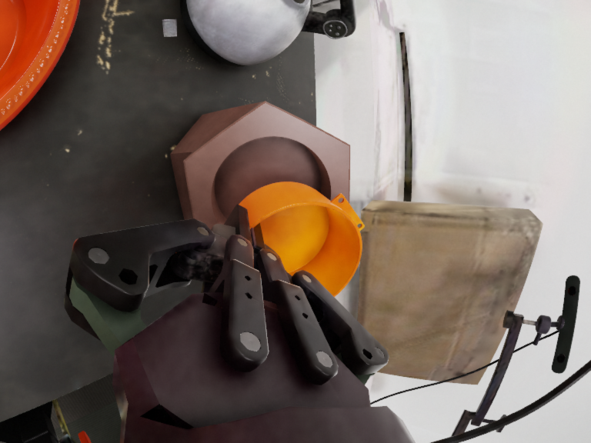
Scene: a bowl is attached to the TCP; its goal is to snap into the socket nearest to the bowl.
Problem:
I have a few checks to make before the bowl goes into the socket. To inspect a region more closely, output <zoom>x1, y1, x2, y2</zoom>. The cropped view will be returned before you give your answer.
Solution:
<zoom>70, 80, 340, 350</zoom>
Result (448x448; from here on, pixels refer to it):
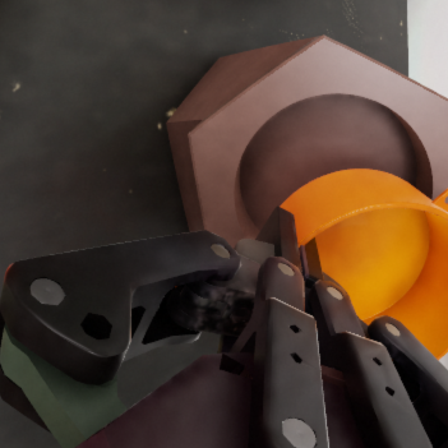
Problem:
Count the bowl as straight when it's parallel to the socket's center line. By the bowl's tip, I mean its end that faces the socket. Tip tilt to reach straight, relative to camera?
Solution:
6.8° away from the camera.
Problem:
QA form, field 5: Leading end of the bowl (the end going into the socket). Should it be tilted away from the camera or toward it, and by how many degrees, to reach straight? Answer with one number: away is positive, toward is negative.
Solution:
6.8°
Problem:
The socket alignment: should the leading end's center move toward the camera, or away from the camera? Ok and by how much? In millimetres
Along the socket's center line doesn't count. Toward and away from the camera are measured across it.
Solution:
toward, 24.0 mm
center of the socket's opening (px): [335, 195]
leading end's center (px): [348, 252]
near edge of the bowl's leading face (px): [323, 174]
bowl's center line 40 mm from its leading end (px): [377, 307]
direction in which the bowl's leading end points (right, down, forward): [-0.31, -0.46, 0.83]
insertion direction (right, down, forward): [-0.19, -0.39, 0.90]
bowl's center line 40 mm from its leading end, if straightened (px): [363, 301]
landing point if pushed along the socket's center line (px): [346, 245]
